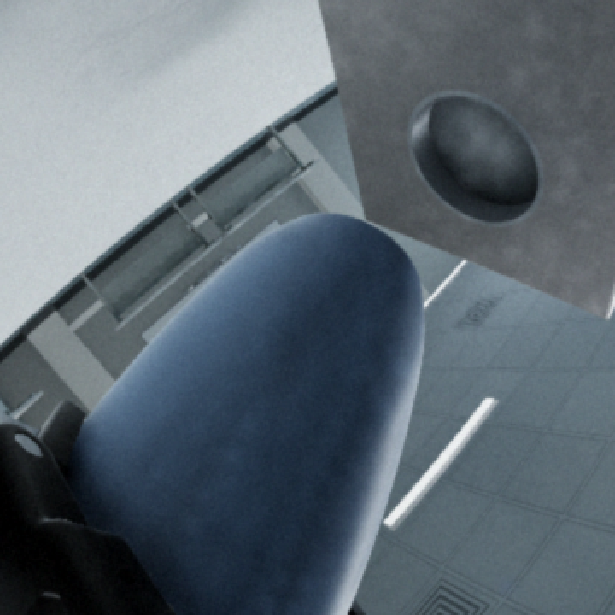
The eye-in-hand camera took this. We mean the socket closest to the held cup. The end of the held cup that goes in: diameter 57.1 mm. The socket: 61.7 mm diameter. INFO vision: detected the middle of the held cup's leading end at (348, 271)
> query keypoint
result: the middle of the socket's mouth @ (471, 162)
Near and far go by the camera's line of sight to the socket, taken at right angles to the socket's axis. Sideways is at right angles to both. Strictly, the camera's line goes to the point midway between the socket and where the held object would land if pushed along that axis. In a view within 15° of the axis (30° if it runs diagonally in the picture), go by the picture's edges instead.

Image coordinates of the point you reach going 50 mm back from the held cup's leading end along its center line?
(275, 403)

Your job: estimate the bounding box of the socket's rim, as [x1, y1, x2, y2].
[412, 95, 538, 222]

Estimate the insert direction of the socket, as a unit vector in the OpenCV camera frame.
[0.64, -0.63, 0.44]

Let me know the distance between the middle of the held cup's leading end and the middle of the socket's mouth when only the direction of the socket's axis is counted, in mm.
86.4 mm

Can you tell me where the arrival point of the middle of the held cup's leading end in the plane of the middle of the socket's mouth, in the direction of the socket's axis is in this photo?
(484, 138)

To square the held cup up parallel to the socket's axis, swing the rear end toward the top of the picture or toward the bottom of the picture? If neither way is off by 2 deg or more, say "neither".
Up

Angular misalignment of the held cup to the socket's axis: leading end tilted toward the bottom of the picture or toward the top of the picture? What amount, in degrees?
Up, 13 deg

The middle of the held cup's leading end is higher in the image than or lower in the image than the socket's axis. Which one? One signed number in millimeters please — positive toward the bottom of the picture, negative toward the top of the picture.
-3.1

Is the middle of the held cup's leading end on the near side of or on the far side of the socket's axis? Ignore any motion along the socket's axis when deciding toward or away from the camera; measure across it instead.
Near side

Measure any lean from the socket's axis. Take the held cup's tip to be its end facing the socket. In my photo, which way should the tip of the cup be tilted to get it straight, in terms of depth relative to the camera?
Toward the camera

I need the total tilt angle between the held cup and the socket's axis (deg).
18 deg
